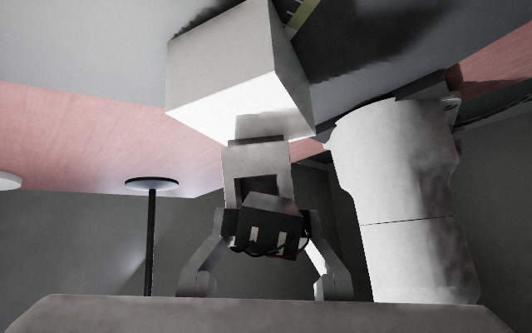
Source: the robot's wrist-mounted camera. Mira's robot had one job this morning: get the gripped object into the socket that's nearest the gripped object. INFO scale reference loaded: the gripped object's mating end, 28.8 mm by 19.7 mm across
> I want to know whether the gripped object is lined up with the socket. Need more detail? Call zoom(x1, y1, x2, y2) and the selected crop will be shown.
zoom(180, 130, 310, 260)
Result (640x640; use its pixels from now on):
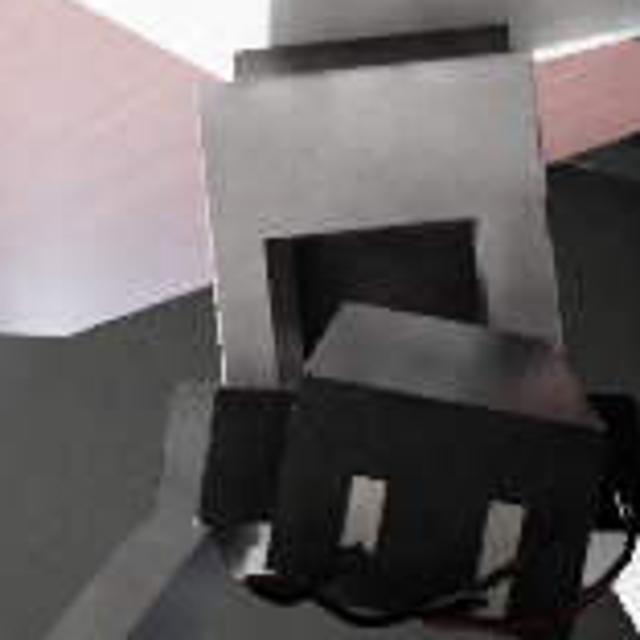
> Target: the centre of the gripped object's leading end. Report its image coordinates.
(433, 387)
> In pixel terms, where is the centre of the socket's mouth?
(379, 306)
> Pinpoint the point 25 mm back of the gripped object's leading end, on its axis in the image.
(434, 428)
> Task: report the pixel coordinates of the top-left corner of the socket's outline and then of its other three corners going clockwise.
(263, 239), (479, 216), (495, 374), (279, 396)
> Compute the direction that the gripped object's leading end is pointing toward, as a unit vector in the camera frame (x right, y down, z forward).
[0.01, -0.02, 1.00]
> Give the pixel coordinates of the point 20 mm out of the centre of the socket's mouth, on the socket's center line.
(372, 322)
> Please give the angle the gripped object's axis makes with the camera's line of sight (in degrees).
11°
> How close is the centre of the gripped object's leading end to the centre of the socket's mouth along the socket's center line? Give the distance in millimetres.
Hard to tell when looking along the axis: roughly 8 to 27 mm. A look from the side would help.
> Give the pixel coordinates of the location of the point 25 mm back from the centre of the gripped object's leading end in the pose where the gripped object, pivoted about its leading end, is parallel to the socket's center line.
(433, 424)
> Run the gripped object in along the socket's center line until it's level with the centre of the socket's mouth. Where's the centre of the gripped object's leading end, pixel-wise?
(433, 367)
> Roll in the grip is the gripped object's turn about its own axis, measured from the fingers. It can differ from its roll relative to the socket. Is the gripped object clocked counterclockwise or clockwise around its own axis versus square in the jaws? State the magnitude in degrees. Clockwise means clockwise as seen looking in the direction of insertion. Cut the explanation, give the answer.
Clockwise, 9°
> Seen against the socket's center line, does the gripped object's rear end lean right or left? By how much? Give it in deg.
0°
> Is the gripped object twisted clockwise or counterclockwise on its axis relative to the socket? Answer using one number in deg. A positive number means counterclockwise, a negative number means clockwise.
-16
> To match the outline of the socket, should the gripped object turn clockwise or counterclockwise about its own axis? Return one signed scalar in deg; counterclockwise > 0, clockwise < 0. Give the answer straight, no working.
16
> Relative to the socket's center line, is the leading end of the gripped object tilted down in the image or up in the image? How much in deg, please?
Up, 1°
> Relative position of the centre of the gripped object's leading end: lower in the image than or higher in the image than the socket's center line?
Lower
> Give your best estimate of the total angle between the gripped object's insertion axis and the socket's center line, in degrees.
1°
